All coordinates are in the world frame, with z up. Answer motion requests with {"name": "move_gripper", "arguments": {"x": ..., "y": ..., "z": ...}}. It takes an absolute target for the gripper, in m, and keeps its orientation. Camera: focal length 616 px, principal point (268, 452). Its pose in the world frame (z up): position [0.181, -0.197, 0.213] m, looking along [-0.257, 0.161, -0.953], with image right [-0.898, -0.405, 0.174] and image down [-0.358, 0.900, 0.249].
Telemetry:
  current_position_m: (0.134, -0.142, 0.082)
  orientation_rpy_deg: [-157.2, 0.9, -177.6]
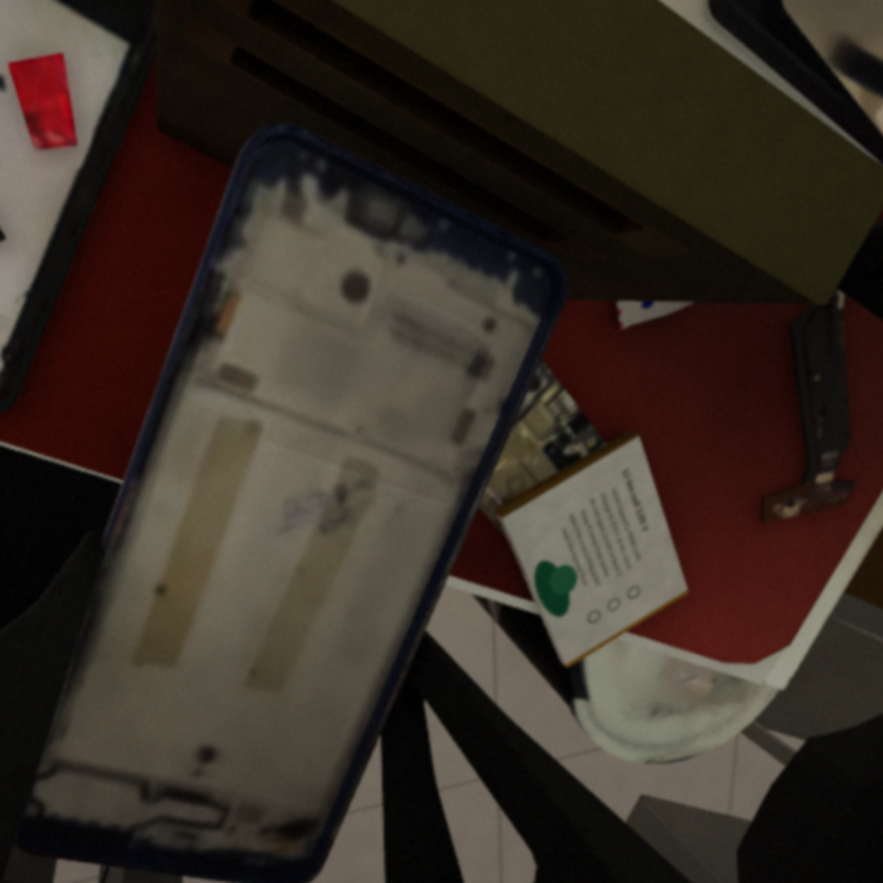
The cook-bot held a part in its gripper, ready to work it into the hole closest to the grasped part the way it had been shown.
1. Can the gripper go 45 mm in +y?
{"name": "move_gripper", "arguments": {"x": 0.134, "y": -0.097, "z": 0.082}}

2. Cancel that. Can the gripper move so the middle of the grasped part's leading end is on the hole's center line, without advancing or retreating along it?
{"name": "move_gripper", "arguments": {"x": 0.141, "y": -0.142, "z": 0.082}}

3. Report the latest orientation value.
[-157.2, 0.9, -177.6]
